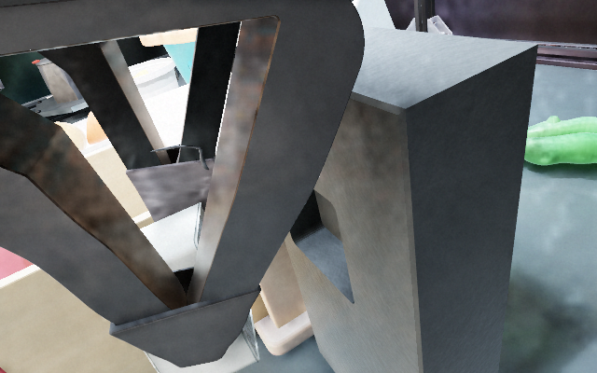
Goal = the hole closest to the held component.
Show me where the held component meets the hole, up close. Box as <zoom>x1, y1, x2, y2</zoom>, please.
<zoom>130, 53, 450, 373</zoom>
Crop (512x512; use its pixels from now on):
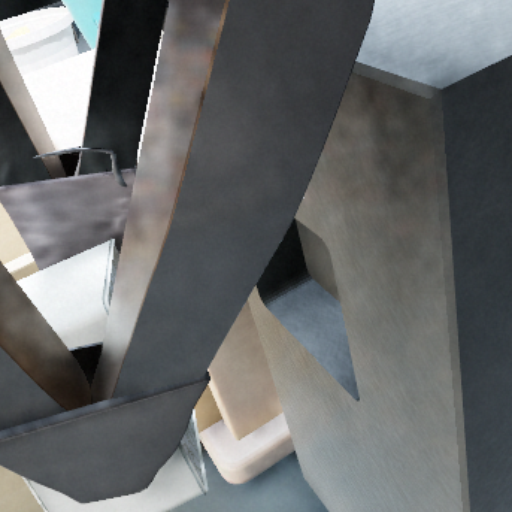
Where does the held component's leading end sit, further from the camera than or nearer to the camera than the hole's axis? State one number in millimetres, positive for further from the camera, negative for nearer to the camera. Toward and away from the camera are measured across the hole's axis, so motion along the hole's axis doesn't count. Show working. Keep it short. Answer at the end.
Leading end at (157, 351), hole at (287, 278)
Gap along the axis ≈ 27.4 mm
Pushed straight in, it lands at (287, 278)
Its miss has a component of 0.2 px further from the camera
Scale that way ≈ 1.55 px/mm
Offset = 0.2 / 1.55 = 0.1 mm
Answer: 0.1
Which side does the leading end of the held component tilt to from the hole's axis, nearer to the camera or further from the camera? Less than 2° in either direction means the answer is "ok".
nearer
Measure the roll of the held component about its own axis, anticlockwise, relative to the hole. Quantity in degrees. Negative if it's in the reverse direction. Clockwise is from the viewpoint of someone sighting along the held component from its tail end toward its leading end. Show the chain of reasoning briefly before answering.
Across its leading end, its midline runs from (110, 261) to (199, 433)
Matched to the hole, that would run from (111, 275) to (194, 414)
So it's rolled about 17° anticlockwise
Answer: 17
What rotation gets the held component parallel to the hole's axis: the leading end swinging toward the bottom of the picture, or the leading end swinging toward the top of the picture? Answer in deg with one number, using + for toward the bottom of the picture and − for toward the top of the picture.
-4
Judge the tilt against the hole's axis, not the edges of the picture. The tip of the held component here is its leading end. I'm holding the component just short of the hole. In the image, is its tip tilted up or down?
Down
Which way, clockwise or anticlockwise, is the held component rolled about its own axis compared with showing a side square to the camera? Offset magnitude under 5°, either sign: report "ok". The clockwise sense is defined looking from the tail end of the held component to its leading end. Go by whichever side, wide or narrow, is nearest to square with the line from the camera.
clockwise
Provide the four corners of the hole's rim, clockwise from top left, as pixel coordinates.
(218, 160), (328, 243), (361, 407), (261, 302)
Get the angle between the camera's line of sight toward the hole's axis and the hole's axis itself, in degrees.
73
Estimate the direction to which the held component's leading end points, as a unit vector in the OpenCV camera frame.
[0.91, -0.41, 0.10]
